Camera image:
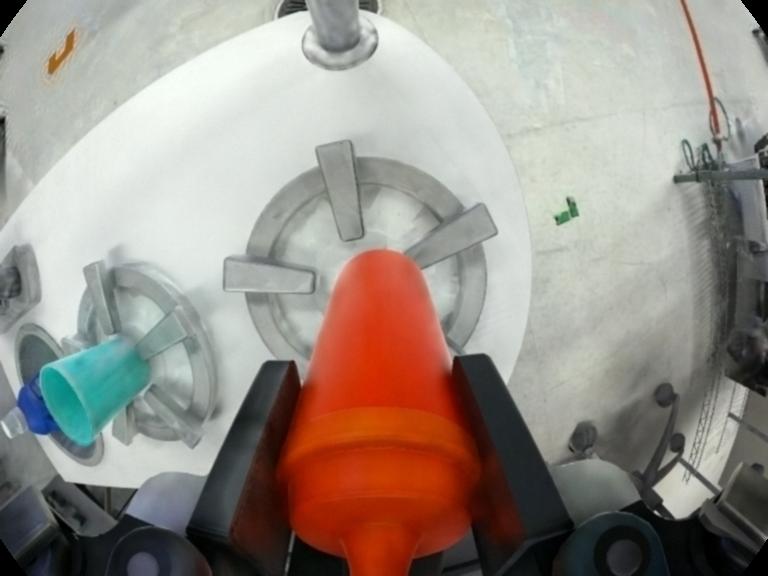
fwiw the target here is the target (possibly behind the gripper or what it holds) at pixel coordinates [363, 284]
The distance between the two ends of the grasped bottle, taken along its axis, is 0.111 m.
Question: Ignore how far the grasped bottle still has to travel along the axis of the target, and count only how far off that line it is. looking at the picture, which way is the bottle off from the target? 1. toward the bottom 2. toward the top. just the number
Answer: 2

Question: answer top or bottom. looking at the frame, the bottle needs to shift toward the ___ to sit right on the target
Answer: bottom
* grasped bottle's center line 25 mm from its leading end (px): (381,323)
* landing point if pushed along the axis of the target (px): (378,277)
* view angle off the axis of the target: 10°
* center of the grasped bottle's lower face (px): (381,292)

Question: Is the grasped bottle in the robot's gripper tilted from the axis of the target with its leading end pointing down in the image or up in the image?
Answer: up

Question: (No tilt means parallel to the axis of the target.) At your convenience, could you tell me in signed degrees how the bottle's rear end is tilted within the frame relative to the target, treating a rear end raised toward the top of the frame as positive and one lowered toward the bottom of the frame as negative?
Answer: -13°

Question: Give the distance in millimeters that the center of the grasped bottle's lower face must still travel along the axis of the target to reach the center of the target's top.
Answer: Hard to tell when looking along the axis: roughly 34 to 51 mm. A look from the side would settle it.
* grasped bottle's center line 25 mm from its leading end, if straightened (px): (383,307)
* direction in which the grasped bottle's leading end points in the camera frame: [-0.01, -0.40, 0.92]

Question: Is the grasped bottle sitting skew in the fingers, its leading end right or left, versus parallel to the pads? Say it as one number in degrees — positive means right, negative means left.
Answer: +1

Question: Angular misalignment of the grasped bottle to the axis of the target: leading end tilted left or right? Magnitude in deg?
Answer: 2° right

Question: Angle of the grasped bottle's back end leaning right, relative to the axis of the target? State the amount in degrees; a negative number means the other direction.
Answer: -2
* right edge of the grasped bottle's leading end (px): (426,292)
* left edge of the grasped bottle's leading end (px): (335,291)
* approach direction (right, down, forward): [-0.04, -0.18, 0.98]
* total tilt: 13°
